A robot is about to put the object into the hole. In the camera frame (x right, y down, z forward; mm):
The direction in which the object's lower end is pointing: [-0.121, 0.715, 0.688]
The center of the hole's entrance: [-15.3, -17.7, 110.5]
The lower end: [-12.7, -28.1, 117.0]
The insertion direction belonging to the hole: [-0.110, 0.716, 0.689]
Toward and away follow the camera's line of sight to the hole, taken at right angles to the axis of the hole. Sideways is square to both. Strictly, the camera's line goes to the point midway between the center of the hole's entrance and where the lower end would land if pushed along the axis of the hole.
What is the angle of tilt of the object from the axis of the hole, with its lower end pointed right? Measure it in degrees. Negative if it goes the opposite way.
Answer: -0.7
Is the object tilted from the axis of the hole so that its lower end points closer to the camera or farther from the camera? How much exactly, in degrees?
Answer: 0.0°
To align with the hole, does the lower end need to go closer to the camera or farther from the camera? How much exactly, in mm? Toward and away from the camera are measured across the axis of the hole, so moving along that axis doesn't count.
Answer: closer, 11.7 mm
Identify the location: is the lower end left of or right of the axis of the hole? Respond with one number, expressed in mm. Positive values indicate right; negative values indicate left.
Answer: 3.1
